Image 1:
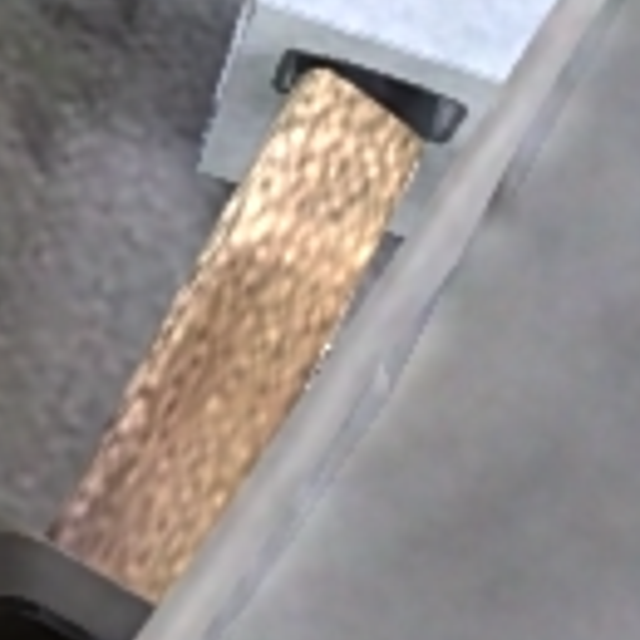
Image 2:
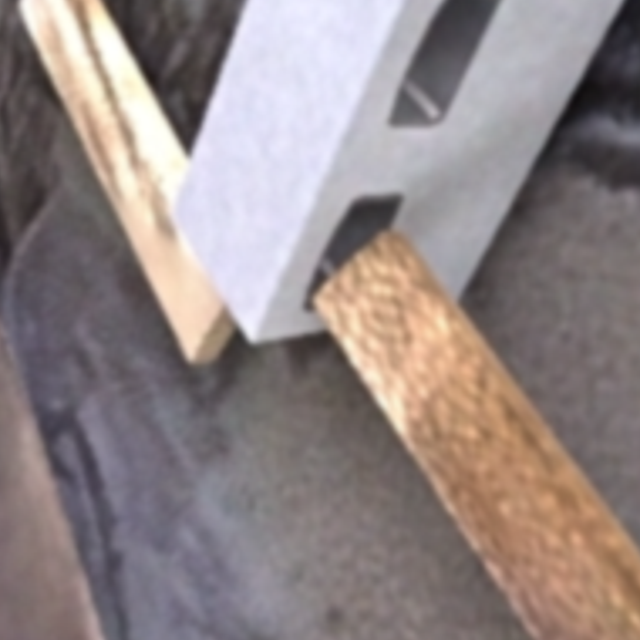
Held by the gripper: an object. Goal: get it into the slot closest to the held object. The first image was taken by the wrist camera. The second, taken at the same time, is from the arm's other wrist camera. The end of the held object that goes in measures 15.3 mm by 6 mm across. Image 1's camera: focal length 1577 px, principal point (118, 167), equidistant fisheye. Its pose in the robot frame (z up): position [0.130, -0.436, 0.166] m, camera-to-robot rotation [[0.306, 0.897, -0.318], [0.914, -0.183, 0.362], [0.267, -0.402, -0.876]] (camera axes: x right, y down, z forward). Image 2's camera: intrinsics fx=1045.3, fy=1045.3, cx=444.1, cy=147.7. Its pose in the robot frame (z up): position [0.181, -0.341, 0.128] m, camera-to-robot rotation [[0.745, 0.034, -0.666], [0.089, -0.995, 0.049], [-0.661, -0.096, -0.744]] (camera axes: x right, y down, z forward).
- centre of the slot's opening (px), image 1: (369, 95)
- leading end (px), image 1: (363, 109)
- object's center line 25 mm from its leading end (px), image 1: (260, 309)
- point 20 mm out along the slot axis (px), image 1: (329, 256)
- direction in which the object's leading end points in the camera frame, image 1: [0.47, -0.82, 0.32]
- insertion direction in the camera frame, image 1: [0.28, -0.84, 0.47]
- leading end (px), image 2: (356, 265)
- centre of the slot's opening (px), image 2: (350, 254)
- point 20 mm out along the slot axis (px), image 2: (431, 359)
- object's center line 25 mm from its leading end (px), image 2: (463, 419)
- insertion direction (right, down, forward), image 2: [-0.56, -0.60, 0.57]
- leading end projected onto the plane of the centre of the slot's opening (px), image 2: (348, 255)
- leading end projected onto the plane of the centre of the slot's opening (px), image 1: (367, 94)
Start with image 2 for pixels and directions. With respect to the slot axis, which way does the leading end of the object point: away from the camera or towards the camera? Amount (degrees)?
13.8 degrees towards
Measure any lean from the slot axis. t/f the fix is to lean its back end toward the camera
true
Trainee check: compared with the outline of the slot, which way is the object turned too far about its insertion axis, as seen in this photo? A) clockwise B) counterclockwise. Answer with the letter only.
A
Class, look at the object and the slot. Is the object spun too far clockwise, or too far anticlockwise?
clockwise
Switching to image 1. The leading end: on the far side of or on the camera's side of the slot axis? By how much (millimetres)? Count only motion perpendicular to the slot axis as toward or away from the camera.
0.2 mm to the camera's side
